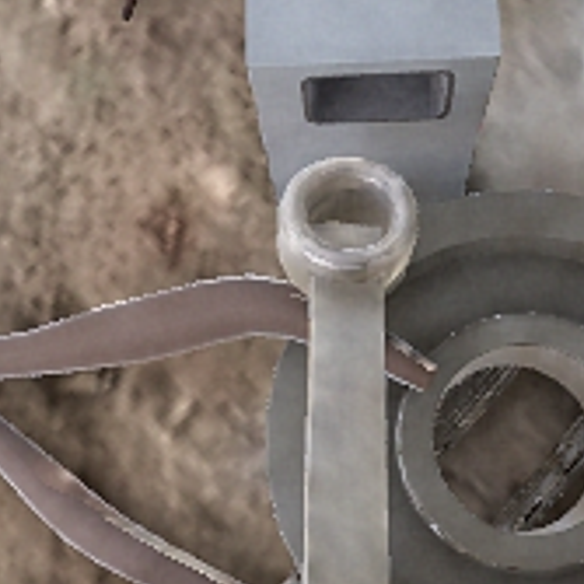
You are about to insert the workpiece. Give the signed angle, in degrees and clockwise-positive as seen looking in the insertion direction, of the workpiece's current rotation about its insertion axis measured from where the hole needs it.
+7°

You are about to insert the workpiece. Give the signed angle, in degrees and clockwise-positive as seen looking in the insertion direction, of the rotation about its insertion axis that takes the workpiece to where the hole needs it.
-7°

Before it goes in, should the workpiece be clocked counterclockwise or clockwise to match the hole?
counterclockwise

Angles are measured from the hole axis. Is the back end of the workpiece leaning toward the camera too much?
Yes

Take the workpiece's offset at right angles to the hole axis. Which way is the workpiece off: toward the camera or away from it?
Toward the camera, 4.8 mm.

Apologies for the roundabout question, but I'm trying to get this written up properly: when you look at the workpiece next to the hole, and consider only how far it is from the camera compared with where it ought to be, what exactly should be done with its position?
Move it farther from the camera

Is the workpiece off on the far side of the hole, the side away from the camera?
No

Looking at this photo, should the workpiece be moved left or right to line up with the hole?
It should be moved right.
